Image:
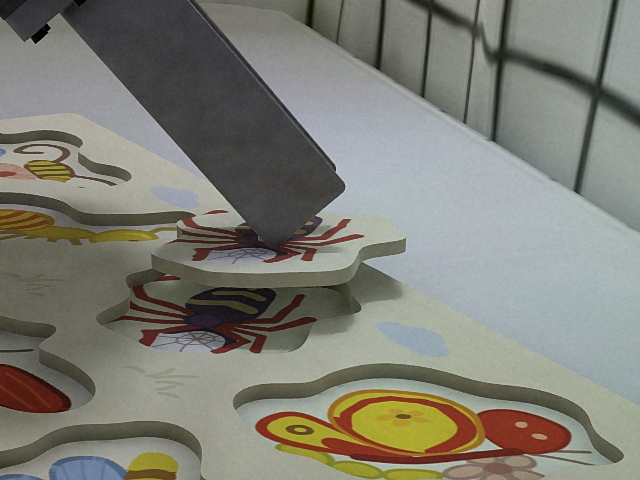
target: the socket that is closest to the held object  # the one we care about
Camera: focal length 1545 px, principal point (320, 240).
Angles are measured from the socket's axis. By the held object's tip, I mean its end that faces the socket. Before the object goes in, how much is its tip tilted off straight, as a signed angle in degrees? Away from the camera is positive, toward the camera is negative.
-3.2°
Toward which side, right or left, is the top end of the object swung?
left
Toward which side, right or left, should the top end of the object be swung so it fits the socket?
right
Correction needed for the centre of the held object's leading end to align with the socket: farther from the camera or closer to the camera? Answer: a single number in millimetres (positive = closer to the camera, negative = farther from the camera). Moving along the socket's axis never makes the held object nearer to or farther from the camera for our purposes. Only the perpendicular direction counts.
13.5
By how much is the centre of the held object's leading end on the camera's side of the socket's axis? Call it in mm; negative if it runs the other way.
-13.5
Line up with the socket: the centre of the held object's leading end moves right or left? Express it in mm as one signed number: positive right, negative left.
-10.8
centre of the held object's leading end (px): (273, 249)
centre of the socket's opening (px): (226, 302)
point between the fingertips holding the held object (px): (303, 205)
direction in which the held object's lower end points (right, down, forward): [0.00, 0.97, 0.26]
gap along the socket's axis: 8.9 mm
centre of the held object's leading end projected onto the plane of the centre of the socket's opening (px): (272, 284)
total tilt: 4.2 degrees
